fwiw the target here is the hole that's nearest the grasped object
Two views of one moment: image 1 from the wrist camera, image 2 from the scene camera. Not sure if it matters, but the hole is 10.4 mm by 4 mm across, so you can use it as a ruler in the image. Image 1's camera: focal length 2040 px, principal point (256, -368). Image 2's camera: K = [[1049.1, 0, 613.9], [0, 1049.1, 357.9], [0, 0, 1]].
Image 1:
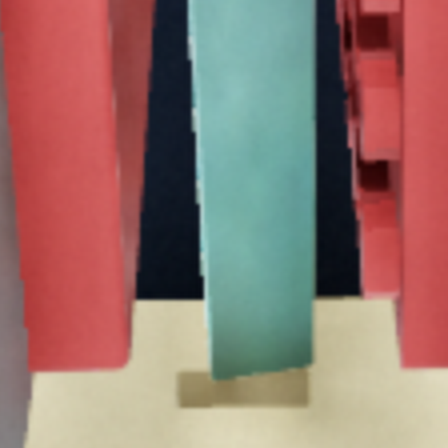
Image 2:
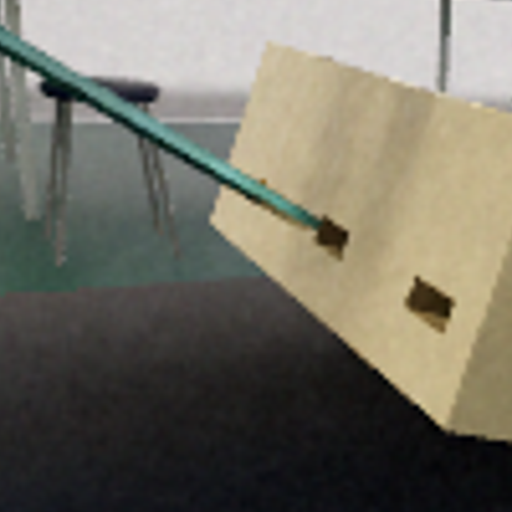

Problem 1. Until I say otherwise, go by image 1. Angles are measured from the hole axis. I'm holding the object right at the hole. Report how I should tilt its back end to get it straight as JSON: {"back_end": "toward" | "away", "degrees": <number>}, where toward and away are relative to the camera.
{"back_end": "away", "degrees": 14.7}
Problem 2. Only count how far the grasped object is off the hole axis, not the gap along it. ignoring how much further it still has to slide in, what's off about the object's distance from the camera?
it's too close
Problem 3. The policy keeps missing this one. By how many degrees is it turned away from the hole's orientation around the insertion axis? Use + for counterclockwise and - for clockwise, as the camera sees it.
9.8°
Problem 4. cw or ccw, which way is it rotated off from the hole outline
ccw
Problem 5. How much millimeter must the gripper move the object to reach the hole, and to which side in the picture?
1.5 mm to the left
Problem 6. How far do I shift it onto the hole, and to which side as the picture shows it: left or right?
1.5 mm to the left
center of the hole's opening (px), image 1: (242, 388)
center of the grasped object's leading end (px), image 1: (261, 365)
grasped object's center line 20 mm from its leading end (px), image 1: (256, 199)
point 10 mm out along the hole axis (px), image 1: (238, 283)
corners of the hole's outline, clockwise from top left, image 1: (176, 370), (309, 369), (310, 406), (173, 407)
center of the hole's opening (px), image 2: (331, 237)
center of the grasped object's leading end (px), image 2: (309, 224)
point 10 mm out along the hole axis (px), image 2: (258, 217)
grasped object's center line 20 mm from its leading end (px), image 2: (170, 141)
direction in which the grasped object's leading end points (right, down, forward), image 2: [0.65, 0.42, 0.63]
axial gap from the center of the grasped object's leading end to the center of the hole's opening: 2.8 mm
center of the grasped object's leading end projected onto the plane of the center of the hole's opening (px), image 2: (328, 229)
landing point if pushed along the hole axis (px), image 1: (262, 394)
